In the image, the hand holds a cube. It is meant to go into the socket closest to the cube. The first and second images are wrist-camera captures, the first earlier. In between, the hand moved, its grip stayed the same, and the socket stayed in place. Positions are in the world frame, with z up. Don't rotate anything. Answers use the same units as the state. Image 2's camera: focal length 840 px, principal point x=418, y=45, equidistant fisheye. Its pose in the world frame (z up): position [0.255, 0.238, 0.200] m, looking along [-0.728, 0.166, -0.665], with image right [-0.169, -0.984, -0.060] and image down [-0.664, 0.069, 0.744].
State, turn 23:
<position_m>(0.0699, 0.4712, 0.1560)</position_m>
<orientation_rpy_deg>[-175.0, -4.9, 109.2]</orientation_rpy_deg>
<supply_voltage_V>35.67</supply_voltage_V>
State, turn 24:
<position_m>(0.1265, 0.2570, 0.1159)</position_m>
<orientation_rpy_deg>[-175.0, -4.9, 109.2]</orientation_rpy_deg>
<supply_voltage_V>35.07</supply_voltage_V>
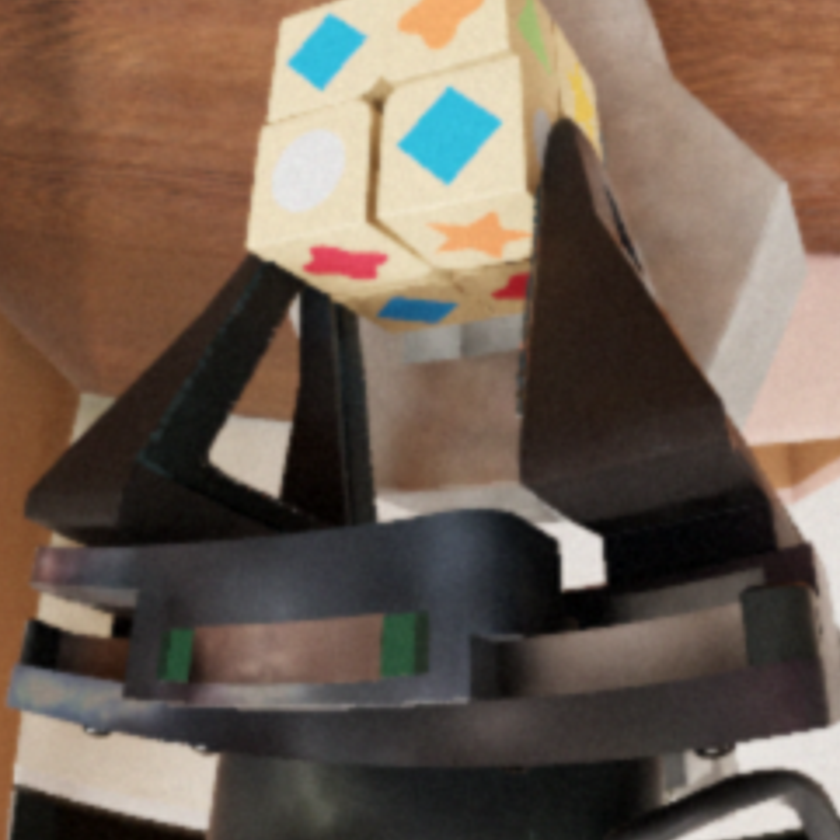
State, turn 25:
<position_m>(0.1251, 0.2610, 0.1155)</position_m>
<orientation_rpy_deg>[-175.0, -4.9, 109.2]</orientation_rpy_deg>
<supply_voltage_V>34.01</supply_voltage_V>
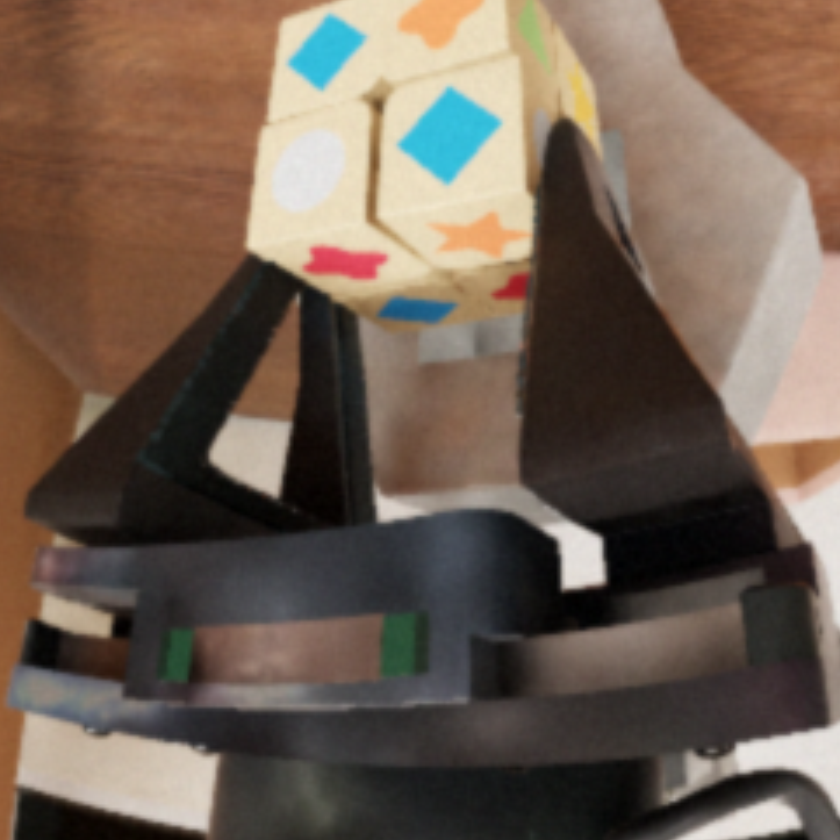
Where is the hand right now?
(0.1251, 0.2610, 0.1155)

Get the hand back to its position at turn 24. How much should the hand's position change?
(0.0014, -0.0040, 0.0004)

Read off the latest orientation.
[-175.0, -4.9, 109.2]

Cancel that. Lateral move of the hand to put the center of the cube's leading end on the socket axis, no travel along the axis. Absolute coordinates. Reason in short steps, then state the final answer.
Now at (0.1251, 0.2610, 0.1155)
Move by (-0.0006, 0.0019, -0.0015)
x: 0.1251 - 0.0006 = 0.1245
y: 0.2610 + 0.0019 = 0.2629
z: 0.1155 - 0.0015 = 0.1140
So: (0.1245, 0.2629, 0.1140)

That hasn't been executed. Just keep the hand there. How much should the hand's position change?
(0.0000, 0.0000, 0.0000)
